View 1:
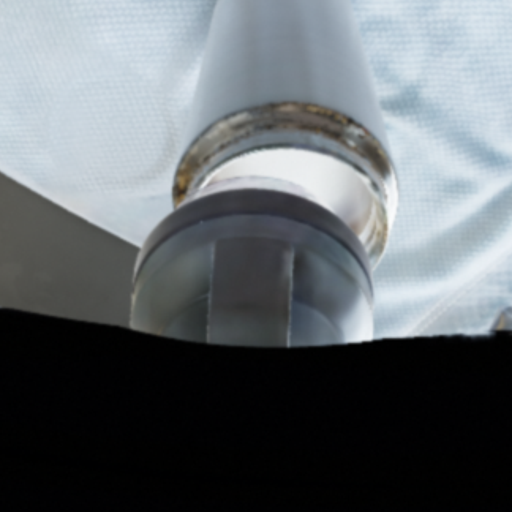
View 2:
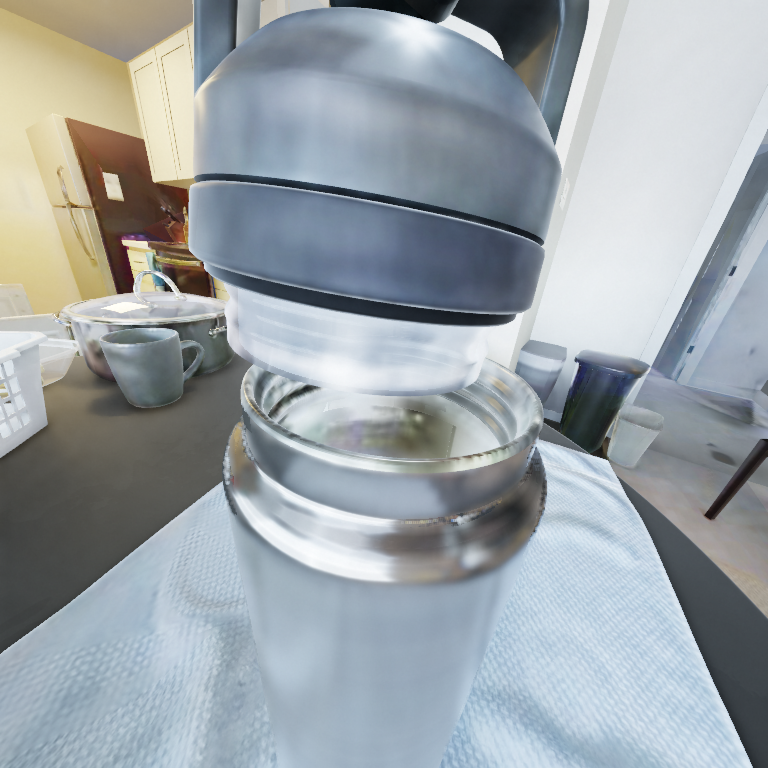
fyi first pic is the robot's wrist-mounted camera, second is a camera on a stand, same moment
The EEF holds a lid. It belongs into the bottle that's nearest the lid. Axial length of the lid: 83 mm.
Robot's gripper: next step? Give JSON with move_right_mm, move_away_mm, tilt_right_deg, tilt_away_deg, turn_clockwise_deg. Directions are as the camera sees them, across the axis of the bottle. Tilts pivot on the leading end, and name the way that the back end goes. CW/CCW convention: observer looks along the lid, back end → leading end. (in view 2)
{"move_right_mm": 9.5, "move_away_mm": -9.0, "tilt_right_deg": -5, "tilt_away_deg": -1, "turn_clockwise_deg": 0}

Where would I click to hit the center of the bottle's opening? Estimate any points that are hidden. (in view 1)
(285, 235)

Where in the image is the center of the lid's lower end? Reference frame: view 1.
(254, 258)

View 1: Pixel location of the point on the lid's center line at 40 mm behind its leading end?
(251, 333)

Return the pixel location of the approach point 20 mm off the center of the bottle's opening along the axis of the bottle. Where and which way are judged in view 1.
(286, 272)

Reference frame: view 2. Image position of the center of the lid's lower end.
(360, 342)

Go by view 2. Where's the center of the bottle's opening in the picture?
(392, 371)

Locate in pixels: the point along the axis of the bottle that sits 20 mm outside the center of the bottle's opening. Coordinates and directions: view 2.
(400, 294)

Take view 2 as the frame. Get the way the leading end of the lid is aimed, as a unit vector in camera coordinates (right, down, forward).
[-0.16, 0.90, 0.39]

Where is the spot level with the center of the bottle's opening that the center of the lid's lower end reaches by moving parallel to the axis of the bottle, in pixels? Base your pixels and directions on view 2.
(359, 357)

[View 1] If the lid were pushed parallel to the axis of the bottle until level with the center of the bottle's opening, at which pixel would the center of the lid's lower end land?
(255, 250)

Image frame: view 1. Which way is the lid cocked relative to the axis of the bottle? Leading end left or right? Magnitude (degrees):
0 deg
